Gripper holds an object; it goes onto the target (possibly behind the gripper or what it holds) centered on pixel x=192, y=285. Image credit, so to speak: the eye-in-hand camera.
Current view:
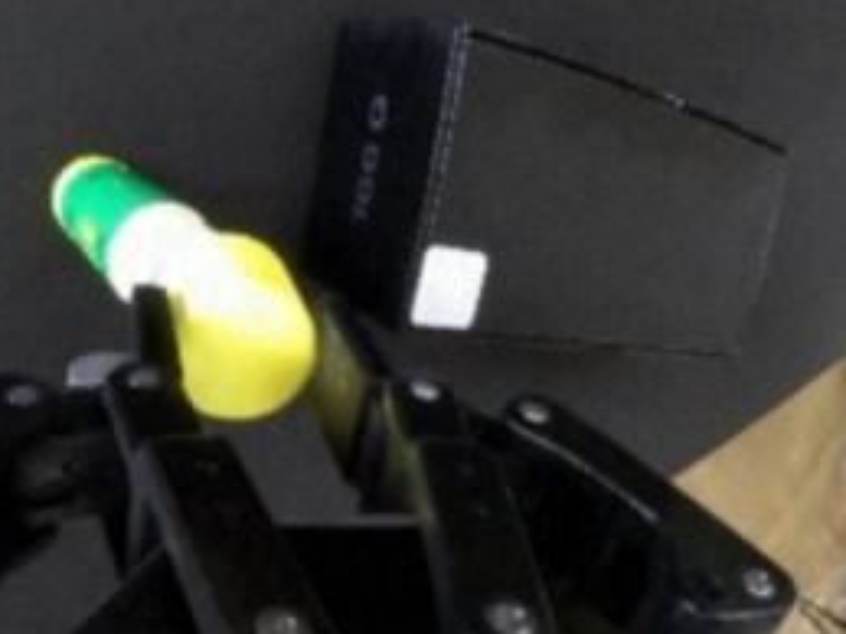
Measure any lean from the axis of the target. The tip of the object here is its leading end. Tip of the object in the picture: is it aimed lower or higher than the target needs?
higher
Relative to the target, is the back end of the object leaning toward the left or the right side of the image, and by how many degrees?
Toward the left side, 12.0 degrees
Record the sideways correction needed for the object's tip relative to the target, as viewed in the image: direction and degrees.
Left, 12.0°
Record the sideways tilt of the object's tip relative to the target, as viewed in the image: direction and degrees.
Right, 12.0°
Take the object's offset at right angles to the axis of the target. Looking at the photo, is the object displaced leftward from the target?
No
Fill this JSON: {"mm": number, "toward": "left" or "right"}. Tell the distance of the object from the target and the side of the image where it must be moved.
{"mm": 5, "toward": "left"}
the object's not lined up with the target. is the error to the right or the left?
to the right
